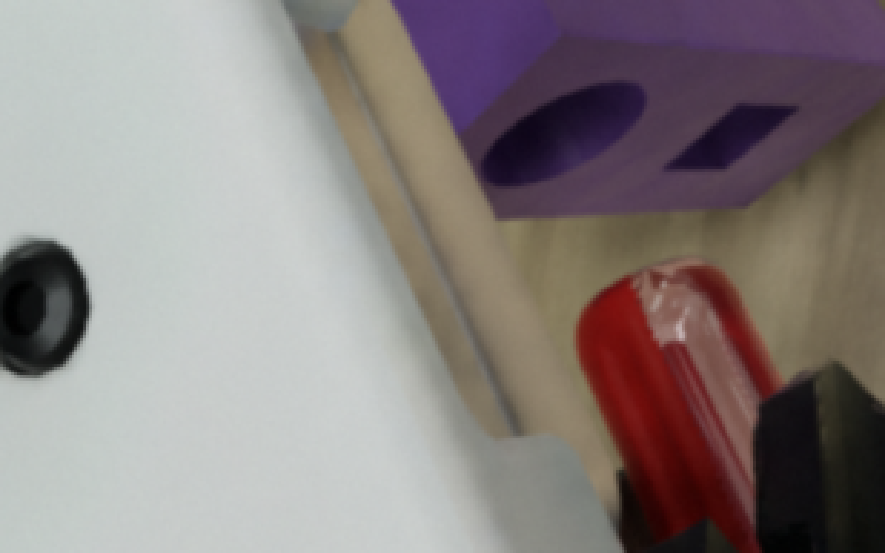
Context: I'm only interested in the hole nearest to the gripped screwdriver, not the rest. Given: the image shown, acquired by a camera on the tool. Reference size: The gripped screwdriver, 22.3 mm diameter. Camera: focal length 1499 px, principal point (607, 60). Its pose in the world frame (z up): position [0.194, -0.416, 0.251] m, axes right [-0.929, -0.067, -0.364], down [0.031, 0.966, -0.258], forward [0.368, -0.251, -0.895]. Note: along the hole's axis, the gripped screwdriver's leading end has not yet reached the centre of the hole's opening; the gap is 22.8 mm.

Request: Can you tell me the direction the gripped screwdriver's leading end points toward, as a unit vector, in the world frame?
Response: [0.50, -0.87, -0.03]

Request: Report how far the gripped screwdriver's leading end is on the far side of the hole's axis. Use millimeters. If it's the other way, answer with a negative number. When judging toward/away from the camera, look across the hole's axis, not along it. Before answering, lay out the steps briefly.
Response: Leading end at (640, 284), hole at (564, 135)
Gap along the axis ≈ 22.8 mm
Pushed straight in, it lands at (563, 136)
Its miss has a component of 0.1 px away from the camera
Scale that way ≈ 2.87 px/mm
Offset = 0.1 / 2.87 = 0.0 mm
Answer: 0.0

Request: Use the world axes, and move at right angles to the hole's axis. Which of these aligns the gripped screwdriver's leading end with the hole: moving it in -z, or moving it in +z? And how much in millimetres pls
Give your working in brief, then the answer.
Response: Move right ≈ 0.2 mm, along [-0.82, -0.52, -0.25]
Move away from the camera ≈ 0.0 mm, along [0.21, 0.13, -0.97]
z: 0.2 × -0.25 + 0.0 × -0.97 = 0.0 mm
Answer: 0.0 mm

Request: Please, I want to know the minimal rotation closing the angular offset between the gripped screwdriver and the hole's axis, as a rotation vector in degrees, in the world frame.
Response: [-2, -1, 2]
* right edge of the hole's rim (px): (646, 93)
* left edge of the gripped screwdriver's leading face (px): (574, 315)
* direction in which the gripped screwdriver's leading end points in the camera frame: [-0.39, -0.81, 0.43]
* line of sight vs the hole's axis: 68°
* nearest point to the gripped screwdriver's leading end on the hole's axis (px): (641, 283)
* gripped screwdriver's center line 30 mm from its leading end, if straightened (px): (754, 502)
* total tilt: 3°
